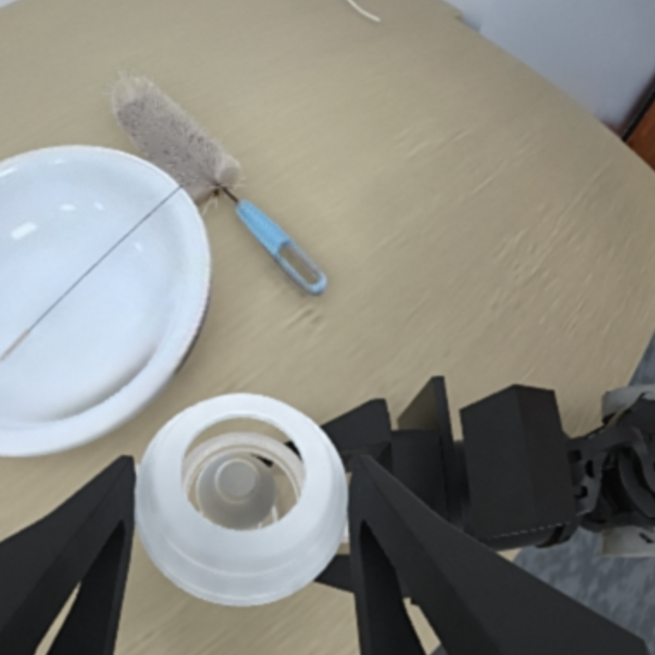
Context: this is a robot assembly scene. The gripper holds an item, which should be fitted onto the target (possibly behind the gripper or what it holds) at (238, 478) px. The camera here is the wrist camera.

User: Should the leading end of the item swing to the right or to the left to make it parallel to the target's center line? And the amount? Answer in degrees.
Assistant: 0°
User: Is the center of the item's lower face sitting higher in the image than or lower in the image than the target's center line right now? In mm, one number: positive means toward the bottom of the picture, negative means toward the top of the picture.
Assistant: +7
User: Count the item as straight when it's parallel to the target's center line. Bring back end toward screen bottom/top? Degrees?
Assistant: Toward screen bottom, 8°
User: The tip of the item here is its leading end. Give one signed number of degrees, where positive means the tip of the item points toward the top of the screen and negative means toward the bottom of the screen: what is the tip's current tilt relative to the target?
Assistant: -8
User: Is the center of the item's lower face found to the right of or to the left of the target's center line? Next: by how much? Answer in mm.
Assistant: right, 1 mm
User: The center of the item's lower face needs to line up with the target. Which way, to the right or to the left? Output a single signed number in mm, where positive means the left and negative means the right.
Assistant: +1
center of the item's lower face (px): (241, 501)
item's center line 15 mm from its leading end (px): (242, 482)
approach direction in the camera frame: [-0.04, 0.44, 0.90]
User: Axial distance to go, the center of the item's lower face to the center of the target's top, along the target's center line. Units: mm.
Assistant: Can't tell exactly when looking along the axis: probably 0 to 12 mm. A side view would help.
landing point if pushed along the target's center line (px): (240, 505)
